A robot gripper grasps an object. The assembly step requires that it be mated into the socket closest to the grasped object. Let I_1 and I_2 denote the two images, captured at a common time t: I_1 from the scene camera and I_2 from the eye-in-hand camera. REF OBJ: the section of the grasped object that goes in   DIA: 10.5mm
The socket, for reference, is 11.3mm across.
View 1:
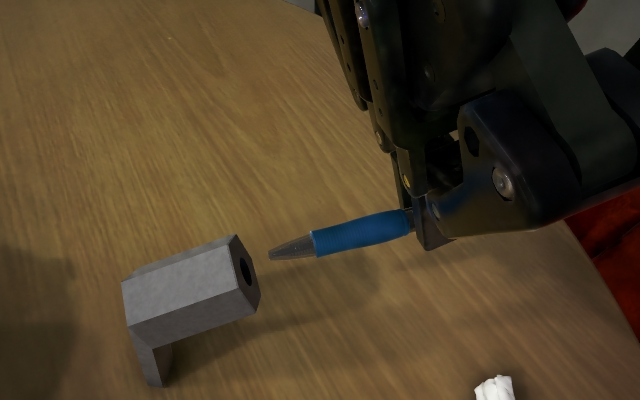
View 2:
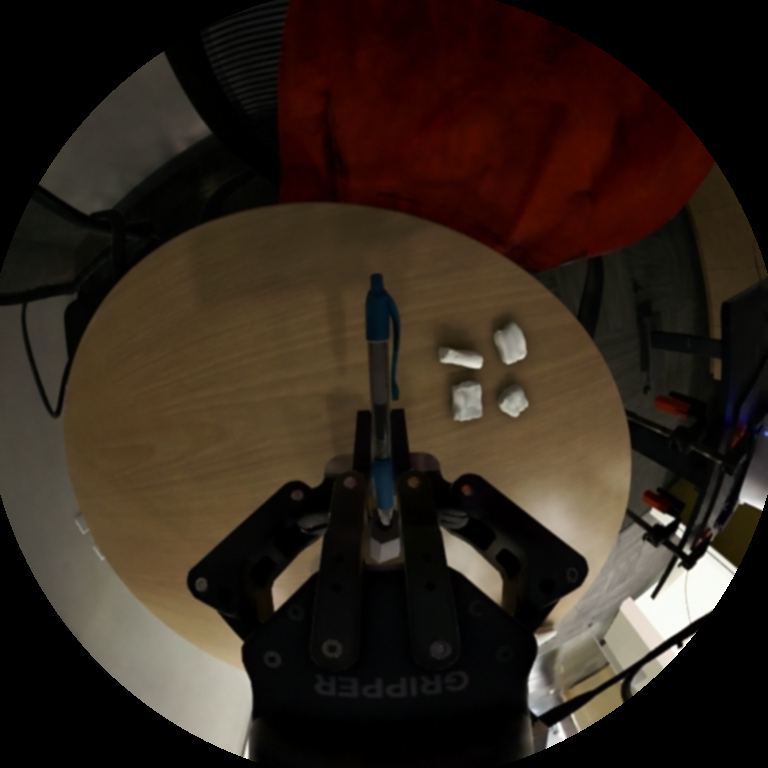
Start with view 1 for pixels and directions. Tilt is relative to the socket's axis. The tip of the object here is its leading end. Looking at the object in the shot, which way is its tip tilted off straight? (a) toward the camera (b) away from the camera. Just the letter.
a
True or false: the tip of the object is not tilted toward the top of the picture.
False
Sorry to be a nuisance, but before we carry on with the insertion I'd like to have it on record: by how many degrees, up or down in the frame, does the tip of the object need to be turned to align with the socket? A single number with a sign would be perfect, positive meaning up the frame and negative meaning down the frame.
-5.5°
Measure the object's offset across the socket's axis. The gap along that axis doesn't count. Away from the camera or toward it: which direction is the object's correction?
Away from the camera.
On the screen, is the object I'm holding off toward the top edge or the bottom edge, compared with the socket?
top
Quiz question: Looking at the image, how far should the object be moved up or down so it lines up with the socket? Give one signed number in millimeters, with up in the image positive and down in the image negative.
-3 mm
